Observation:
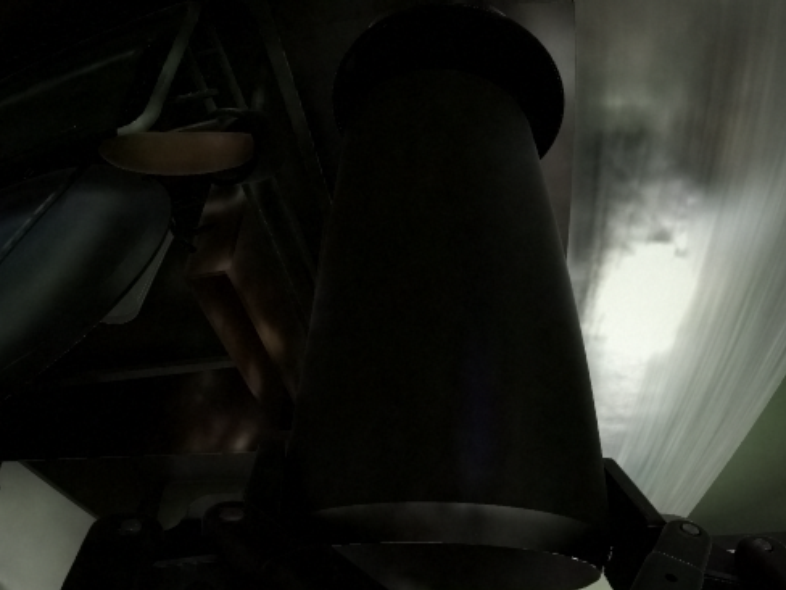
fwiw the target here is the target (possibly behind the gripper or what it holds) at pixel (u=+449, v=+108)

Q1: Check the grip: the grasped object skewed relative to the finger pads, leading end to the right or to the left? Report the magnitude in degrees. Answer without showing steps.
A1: 2.1° right

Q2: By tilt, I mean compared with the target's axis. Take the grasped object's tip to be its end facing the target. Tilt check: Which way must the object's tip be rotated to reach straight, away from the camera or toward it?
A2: The tip must be rotated 5.3° away from the camera.

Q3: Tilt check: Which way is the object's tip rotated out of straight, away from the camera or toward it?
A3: The tip is rotated 5.3° toward the camera.

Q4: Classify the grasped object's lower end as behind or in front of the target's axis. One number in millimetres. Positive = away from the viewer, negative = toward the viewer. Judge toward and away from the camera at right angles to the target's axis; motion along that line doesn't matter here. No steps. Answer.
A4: 13.6

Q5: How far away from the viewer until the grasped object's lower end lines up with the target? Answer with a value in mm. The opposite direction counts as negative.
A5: -13.6

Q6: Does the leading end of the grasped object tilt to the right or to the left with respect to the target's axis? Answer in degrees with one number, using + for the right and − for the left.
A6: 1.2

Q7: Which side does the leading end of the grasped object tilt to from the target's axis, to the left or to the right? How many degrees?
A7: 1.2° right

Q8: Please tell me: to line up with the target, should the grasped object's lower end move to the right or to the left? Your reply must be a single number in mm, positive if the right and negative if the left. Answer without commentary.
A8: 5.7

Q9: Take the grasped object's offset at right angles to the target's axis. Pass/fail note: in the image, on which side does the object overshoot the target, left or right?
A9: Left
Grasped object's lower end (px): (438, 145)
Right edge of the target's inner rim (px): (559, 104)
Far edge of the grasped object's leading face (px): (446, 209)
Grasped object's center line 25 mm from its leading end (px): (441, 188)
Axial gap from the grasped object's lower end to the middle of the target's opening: 4.0 mm
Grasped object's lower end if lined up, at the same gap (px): (450, 114)
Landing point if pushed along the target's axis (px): (437, 139)
